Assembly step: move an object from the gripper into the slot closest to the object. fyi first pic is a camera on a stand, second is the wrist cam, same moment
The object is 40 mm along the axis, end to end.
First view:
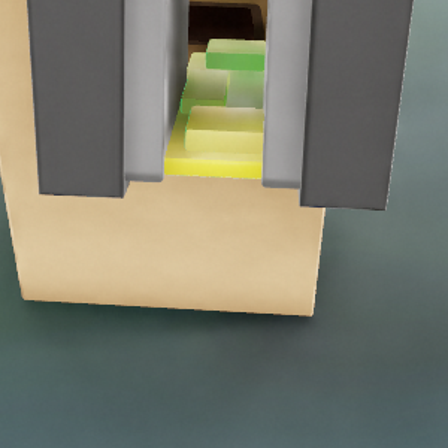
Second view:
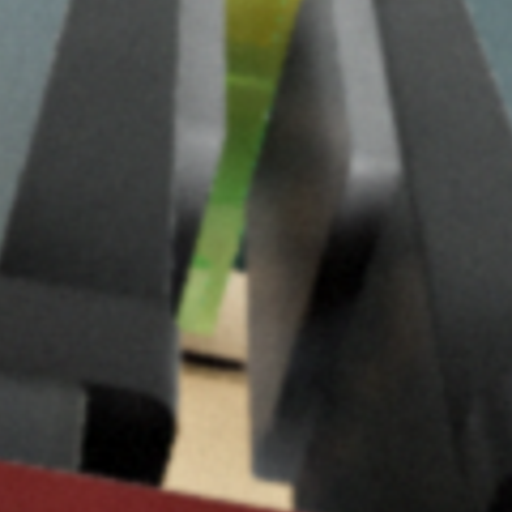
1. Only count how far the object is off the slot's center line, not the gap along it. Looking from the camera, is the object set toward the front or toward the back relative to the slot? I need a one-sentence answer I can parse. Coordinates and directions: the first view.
It is set toward the back.
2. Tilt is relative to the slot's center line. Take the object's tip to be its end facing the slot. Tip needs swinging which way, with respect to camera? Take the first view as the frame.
Toward the camera.
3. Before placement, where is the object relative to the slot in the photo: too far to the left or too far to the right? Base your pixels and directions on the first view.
It's too far to the right.
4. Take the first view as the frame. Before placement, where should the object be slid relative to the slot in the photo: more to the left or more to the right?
It should be slid more to the left.
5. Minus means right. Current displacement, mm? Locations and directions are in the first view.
-2.7 mm
